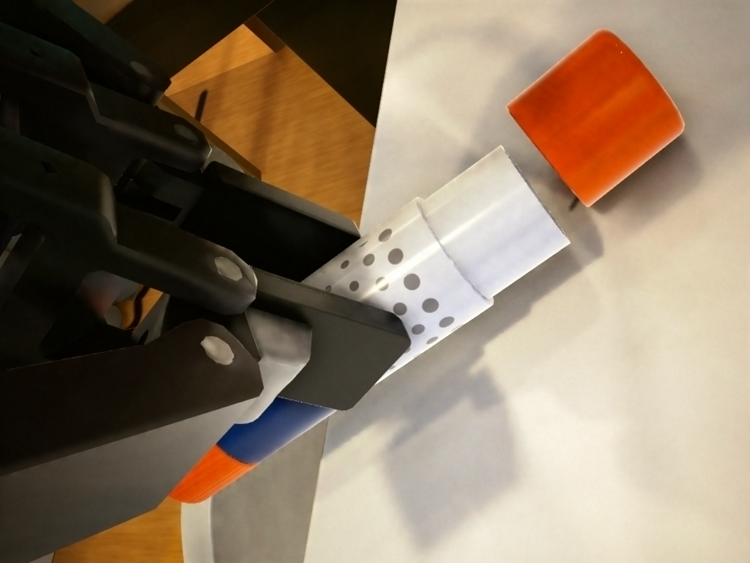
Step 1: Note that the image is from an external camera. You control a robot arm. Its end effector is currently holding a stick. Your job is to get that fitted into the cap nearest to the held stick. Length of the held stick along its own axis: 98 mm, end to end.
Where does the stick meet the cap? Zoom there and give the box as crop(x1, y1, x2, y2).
crop(370, 80, 720, 430)
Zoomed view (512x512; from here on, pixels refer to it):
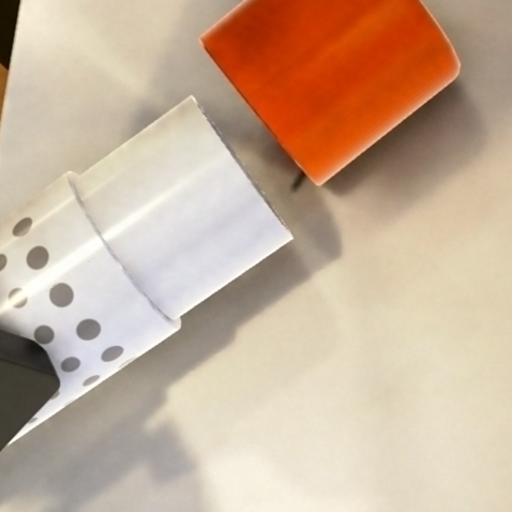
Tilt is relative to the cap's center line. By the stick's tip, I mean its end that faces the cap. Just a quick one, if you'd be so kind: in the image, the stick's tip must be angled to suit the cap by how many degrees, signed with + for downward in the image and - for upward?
-4°
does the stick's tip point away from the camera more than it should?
yes
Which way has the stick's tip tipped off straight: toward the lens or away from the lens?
Away from the lens, by 2°.
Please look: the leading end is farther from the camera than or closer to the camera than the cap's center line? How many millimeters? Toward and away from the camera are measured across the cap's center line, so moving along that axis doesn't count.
Unclear from this view: somewhere between 29.0 mm closer and 6.0 mm closer. A closer look or another angle would help.
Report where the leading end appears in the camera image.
(242, 166)
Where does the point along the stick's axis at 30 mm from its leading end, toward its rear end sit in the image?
(62, 292)
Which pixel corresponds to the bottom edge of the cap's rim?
(313, 180)
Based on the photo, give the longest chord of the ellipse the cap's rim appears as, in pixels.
174 px
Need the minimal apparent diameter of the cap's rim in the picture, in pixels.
5 px
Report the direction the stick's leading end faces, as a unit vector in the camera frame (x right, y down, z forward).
[0.79, -0.56, -0.24]
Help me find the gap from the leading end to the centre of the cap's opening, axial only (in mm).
5.7 mm
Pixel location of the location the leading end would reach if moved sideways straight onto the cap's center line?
(225, 138)
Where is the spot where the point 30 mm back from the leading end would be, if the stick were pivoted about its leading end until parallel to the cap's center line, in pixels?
(71, 302)
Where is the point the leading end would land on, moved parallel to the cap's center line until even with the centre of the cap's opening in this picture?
(276, 139)
